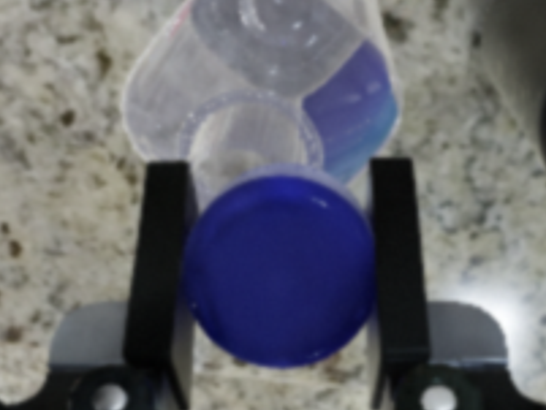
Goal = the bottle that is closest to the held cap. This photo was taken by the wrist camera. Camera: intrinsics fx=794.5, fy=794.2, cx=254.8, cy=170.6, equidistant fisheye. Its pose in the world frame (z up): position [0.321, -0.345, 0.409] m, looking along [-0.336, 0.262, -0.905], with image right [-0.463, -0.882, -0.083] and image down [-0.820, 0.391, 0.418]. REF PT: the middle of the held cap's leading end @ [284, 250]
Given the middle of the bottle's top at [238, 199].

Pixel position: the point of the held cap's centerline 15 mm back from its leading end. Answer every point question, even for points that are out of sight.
[281, 268]
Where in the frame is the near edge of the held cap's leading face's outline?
[300, 164]
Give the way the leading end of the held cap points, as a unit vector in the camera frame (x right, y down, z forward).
[0.07, -0.09, 0.99]
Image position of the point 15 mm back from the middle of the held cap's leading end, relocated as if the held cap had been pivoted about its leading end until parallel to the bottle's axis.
[279, 297]
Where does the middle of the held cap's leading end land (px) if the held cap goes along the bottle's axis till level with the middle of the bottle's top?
[289, 203]
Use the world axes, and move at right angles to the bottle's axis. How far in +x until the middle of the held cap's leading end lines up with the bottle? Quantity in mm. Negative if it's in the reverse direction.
5.0
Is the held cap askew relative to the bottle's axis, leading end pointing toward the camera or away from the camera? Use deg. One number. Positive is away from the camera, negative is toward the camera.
19
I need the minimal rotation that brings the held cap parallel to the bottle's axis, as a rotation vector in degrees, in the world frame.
[-10, -17, 0]
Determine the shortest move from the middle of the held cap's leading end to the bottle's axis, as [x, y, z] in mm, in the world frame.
[5.0, 8.7, 0.0]
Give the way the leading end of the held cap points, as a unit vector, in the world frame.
[-0.29, 0.16, -0.94]
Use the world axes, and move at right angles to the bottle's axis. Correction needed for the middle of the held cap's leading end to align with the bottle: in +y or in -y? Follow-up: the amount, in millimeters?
+y, 8.7 mm
